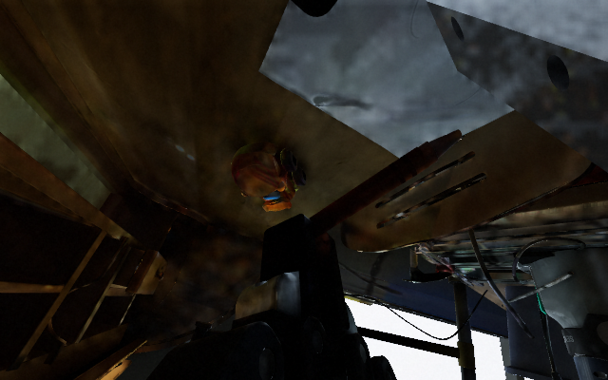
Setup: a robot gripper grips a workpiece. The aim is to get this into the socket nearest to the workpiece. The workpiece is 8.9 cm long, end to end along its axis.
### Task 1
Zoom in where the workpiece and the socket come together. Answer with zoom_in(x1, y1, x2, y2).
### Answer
zoom_in(290, 0, 590, 300)
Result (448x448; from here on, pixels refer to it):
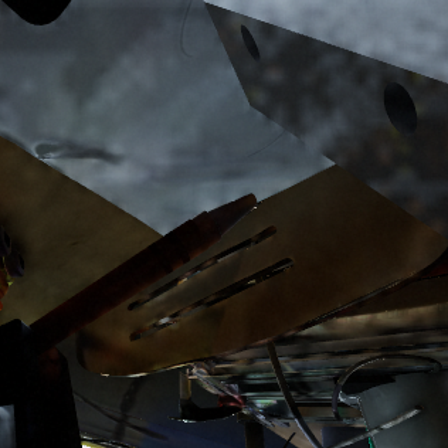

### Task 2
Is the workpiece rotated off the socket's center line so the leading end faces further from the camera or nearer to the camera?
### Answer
further

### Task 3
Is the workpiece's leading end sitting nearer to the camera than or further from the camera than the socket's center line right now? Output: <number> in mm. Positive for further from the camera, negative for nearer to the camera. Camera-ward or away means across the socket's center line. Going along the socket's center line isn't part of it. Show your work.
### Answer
Leading end at (254, 198), socket at (399, 110)
Gap along the axis ≈ 28.6 mm
Pushed straight in, it lands at (400, 109)
Its miss has a component of 1.1 px nearer to the camera
Scale that way ≈ 2.84 px/mm
Offset = 1.1 / 2.84 = 0.4 mm
Answer: -0.4
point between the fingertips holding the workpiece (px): (15, 351)
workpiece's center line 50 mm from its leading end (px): (81, 310)
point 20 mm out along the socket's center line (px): (293, 175)
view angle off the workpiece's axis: 71°
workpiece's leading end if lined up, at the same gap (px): (254, 199)
